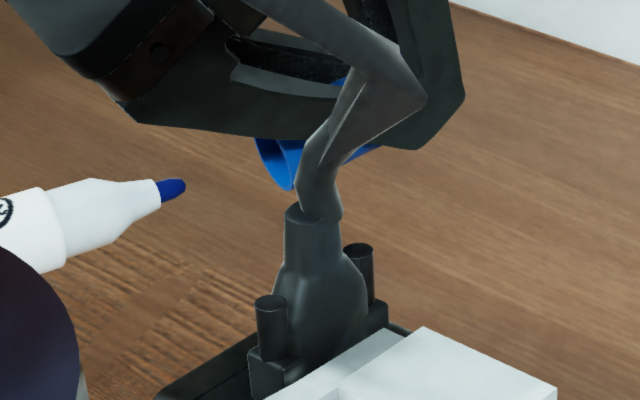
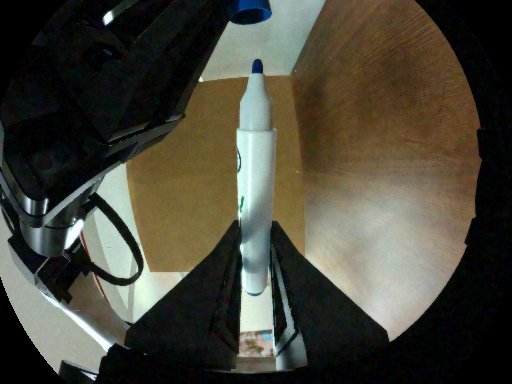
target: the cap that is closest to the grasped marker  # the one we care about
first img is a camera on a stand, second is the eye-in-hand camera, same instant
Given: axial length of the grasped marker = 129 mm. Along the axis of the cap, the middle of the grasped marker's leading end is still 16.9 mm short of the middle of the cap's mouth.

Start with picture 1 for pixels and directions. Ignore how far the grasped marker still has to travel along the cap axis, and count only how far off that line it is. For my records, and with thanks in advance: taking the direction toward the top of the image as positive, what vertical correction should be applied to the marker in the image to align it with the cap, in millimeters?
-2.0 mm

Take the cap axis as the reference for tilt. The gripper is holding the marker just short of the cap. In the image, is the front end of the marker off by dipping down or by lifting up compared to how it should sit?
down

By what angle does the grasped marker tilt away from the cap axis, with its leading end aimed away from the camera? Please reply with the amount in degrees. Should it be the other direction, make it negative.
5

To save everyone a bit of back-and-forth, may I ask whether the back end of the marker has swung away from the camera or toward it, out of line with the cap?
Toward

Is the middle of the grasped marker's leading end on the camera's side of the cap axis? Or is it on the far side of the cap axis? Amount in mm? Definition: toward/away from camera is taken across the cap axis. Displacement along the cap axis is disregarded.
3.0 mm to the far side

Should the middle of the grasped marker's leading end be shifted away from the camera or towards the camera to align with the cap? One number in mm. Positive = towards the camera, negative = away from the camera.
3.0

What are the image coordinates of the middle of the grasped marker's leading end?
(185, 184)

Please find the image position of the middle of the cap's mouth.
(271, 155)

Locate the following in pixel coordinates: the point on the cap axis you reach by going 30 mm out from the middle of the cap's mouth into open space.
(132, 221)

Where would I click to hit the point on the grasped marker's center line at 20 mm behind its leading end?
(88, 214)

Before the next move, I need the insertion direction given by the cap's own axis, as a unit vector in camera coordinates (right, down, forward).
[0.86, -0.42, 0.30]

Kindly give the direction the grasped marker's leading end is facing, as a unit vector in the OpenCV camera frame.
[0.87, -0.29, 0.39]

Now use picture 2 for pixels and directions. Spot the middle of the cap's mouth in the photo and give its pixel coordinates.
(250, 16)

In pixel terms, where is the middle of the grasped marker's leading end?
(257, 58)

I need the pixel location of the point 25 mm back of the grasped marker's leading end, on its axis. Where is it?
(256, 121)

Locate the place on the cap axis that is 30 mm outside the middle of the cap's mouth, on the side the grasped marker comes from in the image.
(263, 90)

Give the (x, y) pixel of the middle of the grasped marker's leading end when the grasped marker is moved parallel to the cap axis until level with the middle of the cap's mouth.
(250, 20)

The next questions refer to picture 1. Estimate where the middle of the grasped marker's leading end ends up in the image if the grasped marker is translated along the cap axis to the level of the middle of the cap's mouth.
(263, 147)
